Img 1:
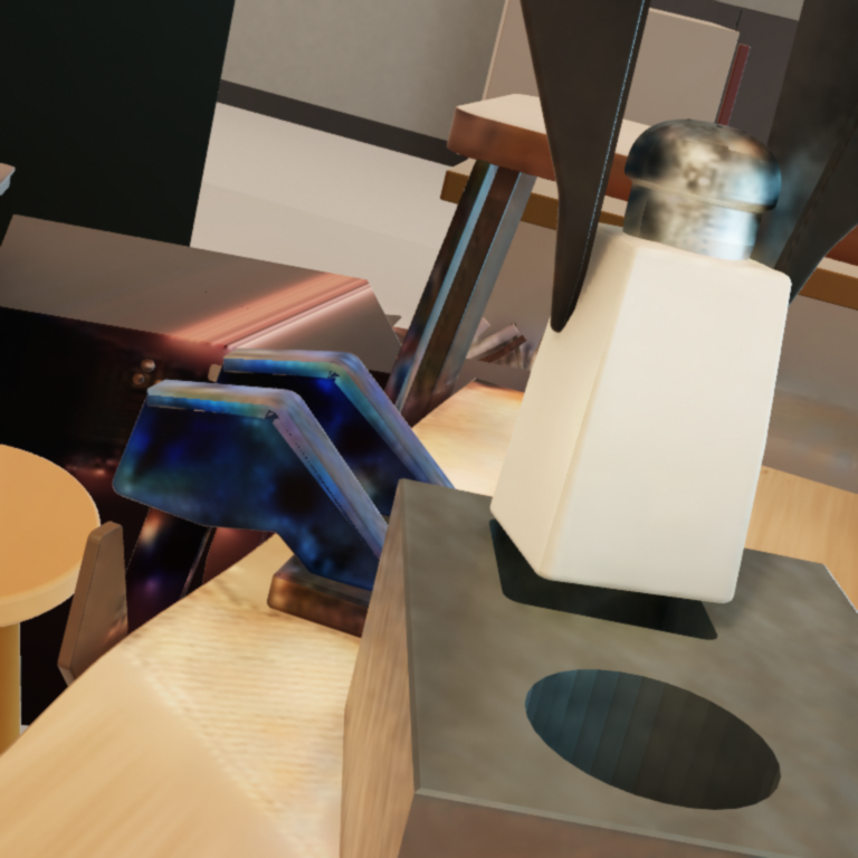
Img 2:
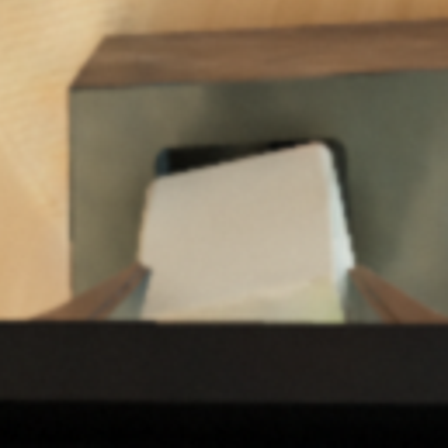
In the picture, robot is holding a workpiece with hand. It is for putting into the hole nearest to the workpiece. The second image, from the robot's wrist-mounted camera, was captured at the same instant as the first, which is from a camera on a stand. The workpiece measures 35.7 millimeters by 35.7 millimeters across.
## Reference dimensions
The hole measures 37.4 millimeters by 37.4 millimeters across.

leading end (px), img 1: [605, 556]
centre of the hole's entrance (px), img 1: [597, 575]
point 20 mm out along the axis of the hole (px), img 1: [627, 472]
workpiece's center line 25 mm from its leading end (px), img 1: [640, 420]
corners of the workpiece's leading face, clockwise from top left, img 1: [485, 508], [663, 535], [737, 607], [537, 580]
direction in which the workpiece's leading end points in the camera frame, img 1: [-0.21, 0.95, 0.23]
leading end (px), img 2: [255, 258]
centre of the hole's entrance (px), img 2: [254, 245]
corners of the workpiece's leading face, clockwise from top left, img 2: [144, 179], [327, 138], [370, 340], [180, 385]
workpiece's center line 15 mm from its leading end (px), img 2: [256, 290]
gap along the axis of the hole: 4 mm
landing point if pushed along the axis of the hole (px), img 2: [255, 249]
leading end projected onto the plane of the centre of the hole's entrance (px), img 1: [599, 577]
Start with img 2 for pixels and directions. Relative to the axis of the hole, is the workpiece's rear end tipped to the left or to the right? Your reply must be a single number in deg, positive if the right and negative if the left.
-1
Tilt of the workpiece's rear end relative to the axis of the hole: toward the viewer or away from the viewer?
toward
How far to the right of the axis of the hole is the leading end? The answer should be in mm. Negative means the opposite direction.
0
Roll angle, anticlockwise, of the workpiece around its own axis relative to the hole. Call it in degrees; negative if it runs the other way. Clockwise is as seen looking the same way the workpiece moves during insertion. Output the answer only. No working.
9
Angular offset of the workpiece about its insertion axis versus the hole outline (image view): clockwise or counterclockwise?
counterclockwise
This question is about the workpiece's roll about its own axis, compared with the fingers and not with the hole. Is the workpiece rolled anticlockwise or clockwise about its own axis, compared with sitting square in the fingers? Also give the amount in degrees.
12 degrees anticlockwise
